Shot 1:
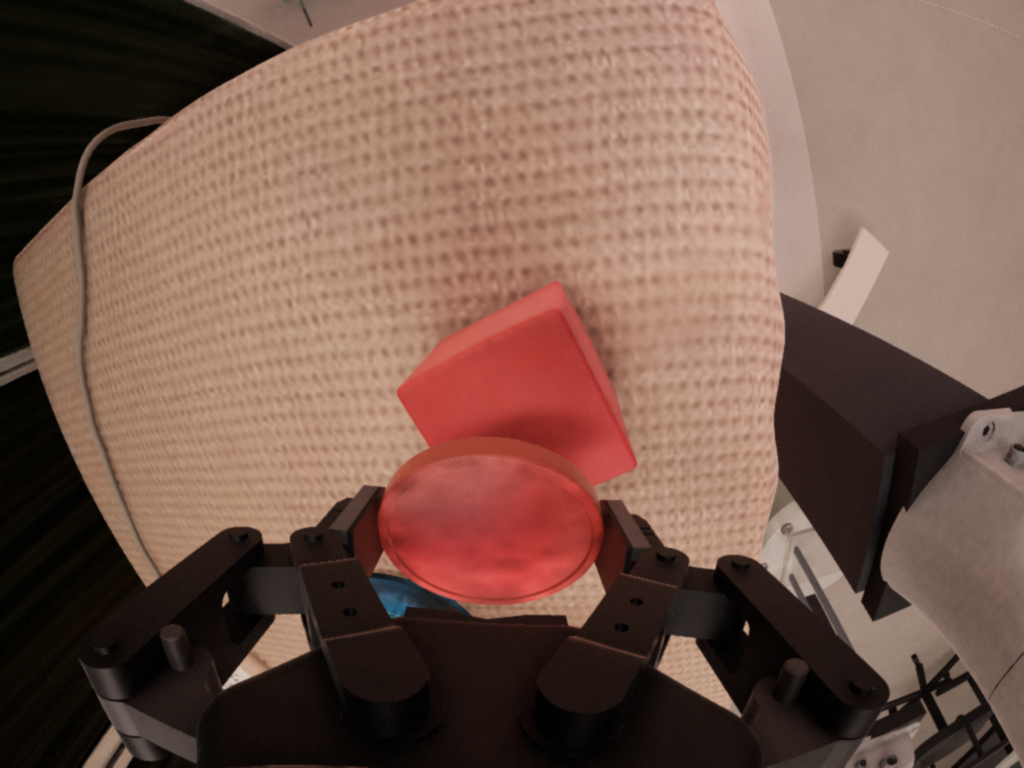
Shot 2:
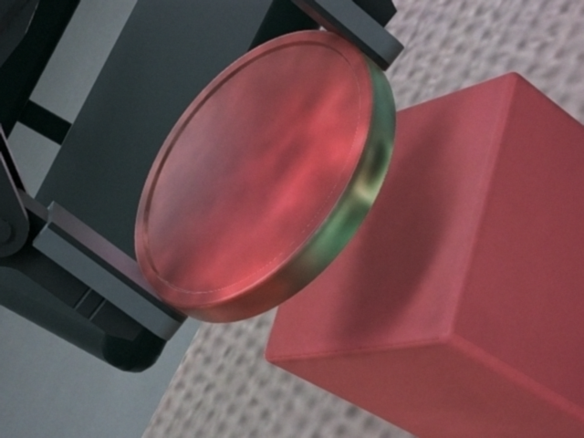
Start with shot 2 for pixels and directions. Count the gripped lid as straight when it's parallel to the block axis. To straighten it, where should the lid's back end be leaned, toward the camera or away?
It should be leaned away from the camera.
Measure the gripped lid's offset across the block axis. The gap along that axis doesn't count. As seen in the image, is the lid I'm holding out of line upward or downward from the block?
downward
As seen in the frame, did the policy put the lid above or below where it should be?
Below
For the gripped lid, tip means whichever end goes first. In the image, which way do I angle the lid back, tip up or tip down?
Tip up
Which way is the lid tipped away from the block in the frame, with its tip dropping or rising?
dropping
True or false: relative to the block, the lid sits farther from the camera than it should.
False
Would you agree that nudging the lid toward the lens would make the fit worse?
Yes
